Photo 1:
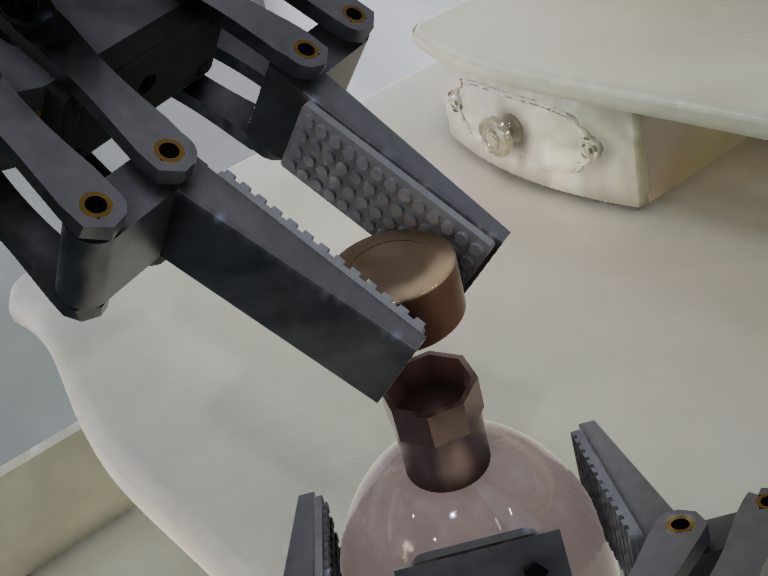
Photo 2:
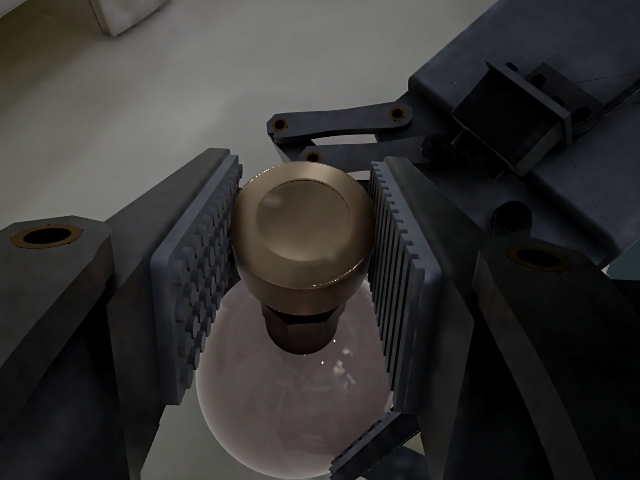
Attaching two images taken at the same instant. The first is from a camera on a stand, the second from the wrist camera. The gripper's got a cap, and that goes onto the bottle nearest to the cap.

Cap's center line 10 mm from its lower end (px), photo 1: [394, 280]
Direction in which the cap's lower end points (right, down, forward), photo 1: [0.21, 0.80, 0.56]
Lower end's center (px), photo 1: [403, 315]
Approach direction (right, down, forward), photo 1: [0.22, 0.79, 0.57]

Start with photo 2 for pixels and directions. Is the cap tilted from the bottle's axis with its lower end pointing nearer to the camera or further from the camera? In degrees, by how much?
0 deg

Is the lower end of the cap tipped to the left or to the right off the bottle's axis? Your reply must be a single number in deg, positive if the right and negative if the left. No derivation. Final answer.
1
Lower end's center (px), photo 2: [303, 253]
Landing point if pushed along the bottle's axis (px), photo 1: [420, 380]
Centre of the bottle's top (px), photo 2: [303, 282]

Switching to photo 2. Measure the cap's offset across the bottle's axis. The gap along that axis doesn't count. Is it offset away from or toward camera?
Toward

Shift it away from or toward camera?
Away
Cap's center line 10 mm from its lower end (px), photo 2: [303, 230]
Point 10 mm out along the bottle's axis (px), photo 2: [304, 265]
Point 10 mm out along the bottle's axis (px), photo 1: [419, 351]
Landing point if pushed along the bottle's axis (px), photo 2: [301, 290]
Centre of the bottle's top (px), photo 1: [428, 383]

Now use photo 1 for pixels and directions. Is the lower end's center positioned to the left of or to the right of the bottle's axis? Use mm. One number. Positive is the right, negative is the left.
-2

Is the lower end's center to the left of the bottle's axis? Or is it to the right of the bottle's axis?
Left
